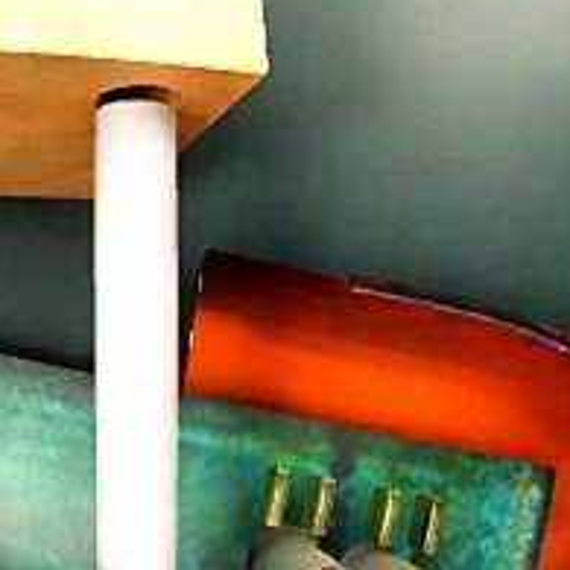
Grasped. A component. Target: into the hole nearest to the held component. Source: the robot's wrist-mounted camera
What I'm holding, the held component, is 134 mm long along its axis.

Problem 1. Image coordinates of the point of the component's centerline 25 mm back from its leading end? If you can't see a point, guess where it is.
[136, 309]
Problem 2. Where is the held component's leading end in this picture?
[135, 108]
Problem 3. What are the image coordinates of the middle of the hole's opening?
[139, 102]
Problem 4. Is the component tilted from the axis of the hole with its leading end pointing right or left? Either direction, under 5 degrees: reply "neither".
neither
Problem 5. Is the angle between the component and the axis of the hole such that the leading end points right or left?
Right
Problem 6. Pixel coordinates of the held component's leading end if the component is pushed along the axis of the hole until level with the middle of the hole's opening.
[135, 101]
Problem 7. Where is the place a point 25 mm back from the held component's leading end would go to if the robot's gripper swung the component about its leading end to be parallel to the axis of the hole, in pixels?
[143, 307]
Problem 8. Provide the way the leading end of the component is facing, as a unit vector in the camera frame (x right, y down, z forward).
[0.00, -1.00, -0.04]
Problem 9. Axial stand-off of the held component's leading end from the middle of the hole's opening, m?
0.001 m
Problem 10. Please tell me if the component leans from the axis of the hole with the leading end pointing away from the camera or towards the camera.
Towards
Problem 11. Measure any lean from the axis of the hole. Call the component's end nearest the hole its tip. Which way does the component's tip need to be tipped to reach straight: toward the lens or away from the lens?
Away from the lens, by 7.7°.
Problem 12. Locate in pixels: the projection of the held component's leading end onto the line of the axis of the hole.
[139, 109]
